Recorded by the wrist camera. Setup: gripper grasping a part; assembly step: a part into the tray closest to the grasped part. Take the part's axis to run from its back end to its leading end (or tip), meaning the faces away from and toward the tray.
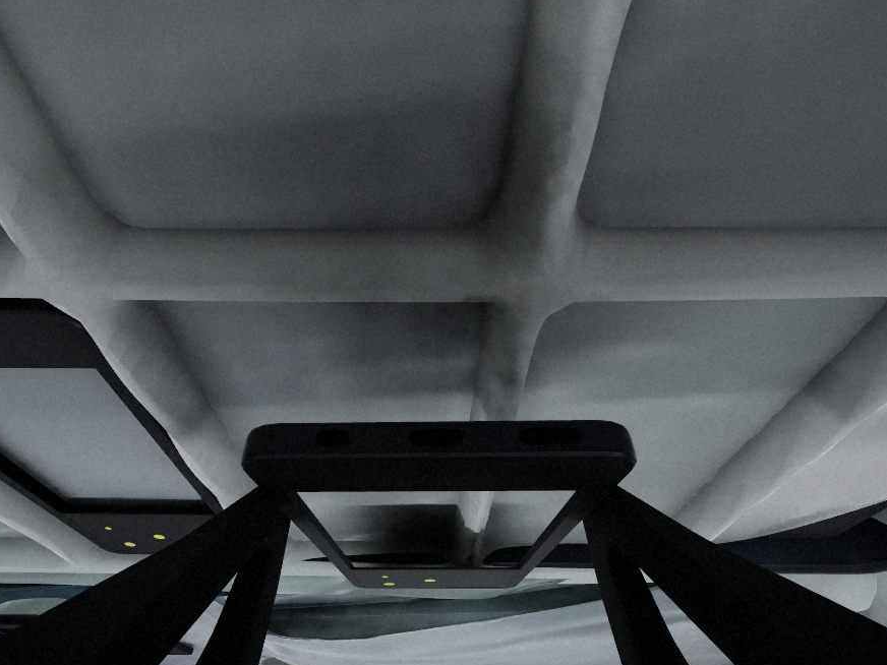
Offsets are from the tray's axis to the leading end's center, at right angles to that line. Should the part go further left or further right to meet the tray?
left

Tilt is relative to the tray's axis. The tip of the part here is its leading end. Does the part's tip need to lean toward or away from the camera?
It needs to lean away from the camera.
